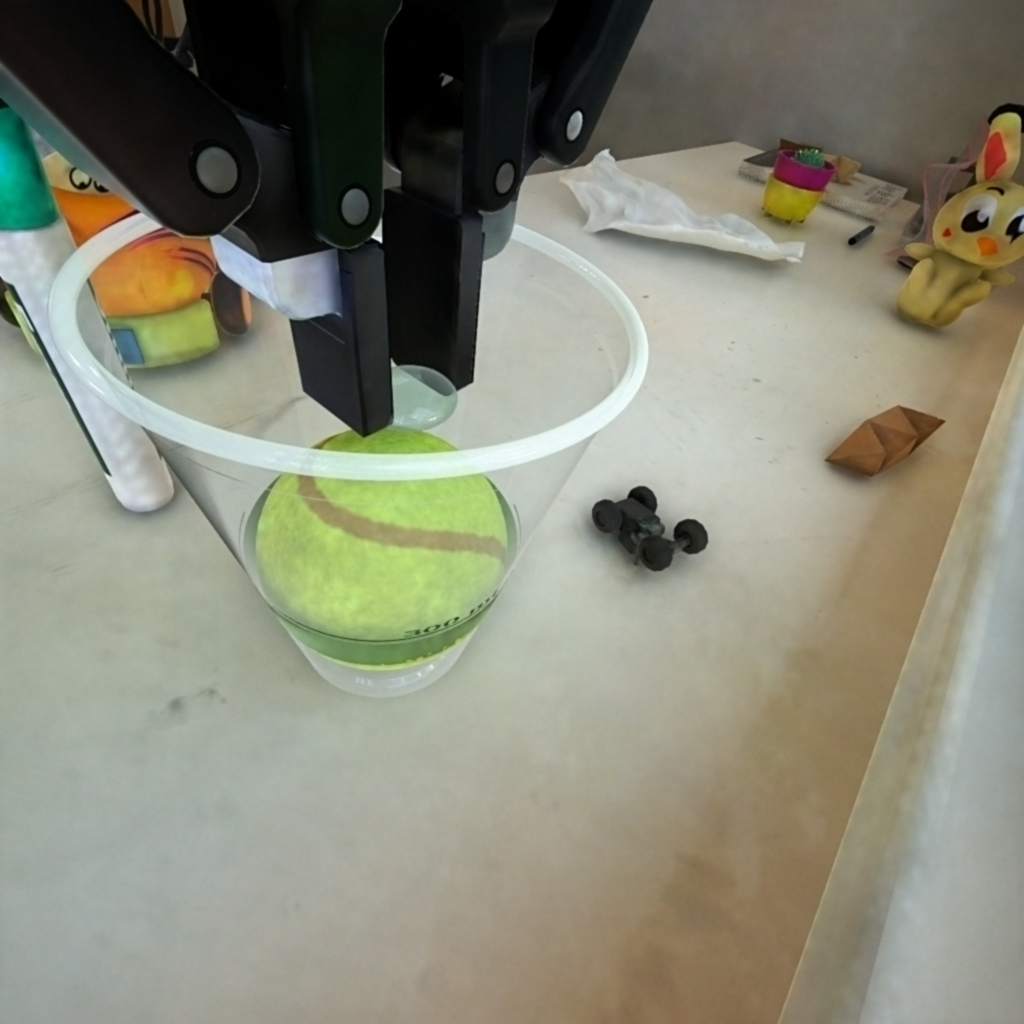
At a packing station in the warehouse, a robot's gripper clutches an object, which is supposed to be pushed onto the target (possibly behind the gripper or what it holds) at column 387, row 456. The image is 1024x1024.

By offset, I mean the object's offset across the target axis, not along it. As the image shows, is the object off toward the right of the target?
Yes

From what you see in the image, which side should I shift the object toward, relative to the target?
The left

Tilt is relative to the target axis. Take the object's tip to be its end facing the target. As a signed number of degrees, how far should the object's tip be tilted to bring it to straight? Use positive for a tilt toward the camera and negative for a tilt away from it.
-2.7°

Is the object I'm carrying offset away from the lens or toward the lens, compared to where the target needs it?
It's offset away from the lens.

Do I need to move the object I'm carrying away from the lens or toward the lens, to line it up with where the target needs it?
I need to move it toward the lens.

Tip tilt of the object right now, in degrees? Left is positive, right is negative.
-4.3°

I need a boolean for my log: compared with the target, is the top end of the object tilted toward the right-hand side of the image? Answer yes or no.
no
